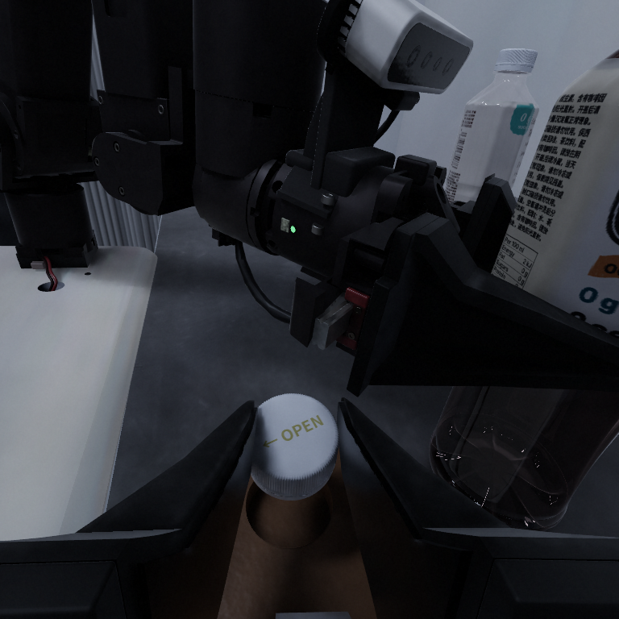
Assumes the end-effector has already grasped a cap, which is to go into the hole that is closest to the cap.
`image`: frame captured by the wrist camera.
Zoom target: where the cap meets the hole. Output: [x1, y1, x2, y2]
[210, 409, 420, 619]
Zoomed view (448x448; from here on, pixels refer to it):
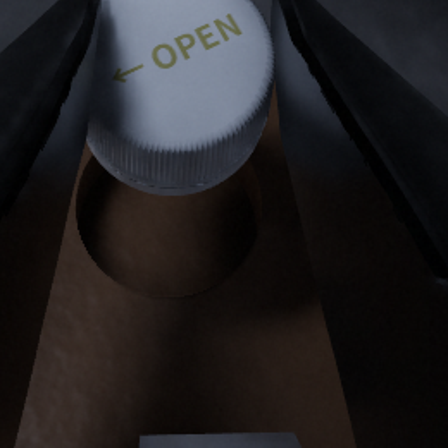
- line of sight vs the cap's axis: 26.2°
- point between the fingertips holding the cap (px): [176, 17]
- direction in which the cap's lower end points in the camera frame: [-0.06, 0.75, 0.66]
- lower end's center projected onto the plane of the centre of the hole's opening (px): [166, 191]
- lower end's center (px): [173, 97]
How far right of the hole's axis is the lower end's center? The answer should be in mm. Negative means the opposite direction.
-1
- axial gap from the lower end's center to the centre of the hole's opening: 26 mm
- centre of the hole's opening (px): [169, 197]
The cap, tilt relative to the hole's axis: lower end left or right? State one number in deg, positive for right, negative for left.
0.5
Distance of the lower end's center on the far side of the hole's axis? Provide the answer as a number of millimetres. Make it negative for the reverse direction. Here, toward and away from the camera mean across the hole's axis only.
1
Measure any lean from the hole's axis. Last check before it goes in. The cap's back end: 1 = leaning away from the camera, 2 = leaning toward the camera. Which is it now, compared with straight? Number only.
2
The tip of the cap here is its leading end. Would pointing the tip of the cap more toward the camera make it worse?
No
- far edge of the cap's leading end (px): [179, 14]
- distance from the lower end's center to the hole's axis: 1 mm
